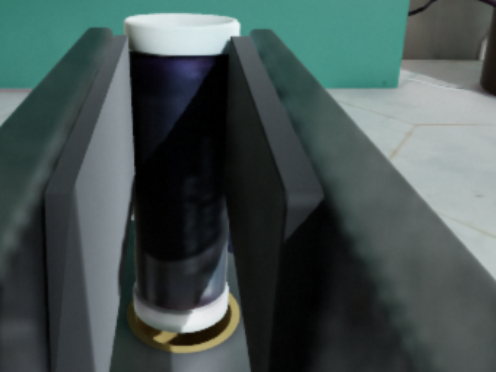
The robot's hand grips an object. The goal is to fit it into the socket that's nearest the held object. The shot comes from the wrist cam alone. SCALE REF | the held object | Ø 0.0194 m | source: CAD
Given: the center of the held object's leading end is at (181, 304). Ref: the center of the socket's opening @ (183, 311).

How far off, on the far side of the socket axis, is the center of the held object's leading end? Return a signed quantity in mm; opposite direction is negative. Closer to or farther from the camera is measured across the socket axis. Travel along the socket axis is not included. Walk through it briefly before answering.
Bottom at (181, 304), socket at (183, 311)
Gap along the axis ≈ 2.0 mm
Pushed straight in, it lands at (181, 311)
Its miss has a component of 0.5 px to the near side
Scale that way ≈ 3.2 px/mm
Offset = 0.5 / 3.2 = 0.2 mm
So: -0.2

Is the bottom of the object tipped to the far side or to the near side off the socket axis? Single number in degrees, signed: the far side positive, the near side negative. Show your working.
If it were straight, the object would be seen about 50° from end-on
It's seen about 54° from end-on
Its rear end leans 54 - 50 = 4° to the far side, so its bottom points to the near side
So: -4

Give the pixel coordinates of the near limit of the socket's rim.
(183, 346)

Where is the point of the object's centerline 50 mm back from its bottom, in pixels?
(181, 62)

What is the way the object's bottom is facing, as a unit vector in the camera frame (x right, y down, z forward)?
[-0.02, 0.92, 0.39]

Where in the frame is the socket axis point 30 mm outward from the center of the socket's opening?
(184, 184)

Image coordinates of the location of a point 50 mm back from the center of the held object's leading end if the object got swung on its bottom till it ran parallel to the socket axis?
(181, 67)
